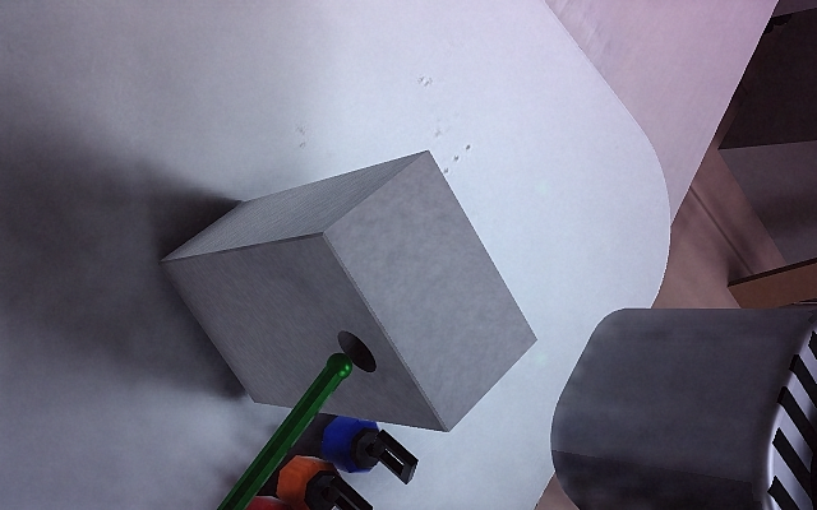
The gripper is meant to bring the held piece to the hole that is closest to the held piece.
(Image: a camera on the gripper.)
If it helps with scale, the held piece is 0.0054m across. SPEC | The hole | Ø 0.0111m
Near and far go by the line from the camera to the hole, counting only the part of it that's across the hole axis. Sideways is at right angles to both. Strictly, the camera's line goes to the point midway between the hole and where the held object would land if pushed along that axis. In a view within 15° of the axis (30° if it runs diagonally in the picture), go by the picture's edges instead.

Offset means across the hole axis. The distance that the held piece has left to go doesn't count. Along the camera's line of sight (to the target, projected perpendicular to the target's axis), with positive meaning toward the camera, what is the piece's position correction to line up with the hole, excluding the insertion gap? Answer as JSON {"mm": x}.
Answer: {"mm": -10}

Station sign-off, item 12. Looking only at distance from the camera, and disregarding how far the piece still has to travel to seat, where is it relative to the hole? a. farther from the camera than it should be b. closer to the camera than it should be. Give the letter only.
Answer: b

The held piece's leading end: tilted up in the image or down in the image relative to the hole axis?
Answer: Up

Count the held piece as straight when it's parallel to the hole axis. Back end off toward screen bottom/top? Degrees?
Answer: Toward screen bottom, 11°

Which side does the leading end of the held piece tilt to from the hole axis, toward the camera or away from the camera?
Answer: Toward

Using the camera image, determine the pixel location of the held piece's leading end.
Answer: (347, 355)

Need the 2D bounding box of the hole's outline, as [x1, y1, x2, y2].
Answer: [337, 330, 376, 372]

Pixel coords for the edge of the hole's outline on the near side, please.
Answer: (364, 344)

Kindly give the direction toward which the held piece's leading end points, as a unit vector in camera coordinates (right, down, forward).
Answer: [0.59, -0.77, 0.25]

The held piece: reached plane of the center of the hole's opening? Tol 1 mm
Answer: No

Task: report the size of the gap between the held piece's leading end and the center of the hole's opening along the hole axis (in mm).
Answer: 6 mm

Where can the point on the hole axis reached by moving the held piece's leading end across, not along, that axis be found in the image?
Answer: (336, 370)

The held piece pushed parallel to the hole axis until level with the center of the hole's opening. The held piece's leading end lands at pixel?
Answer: (368, 336)
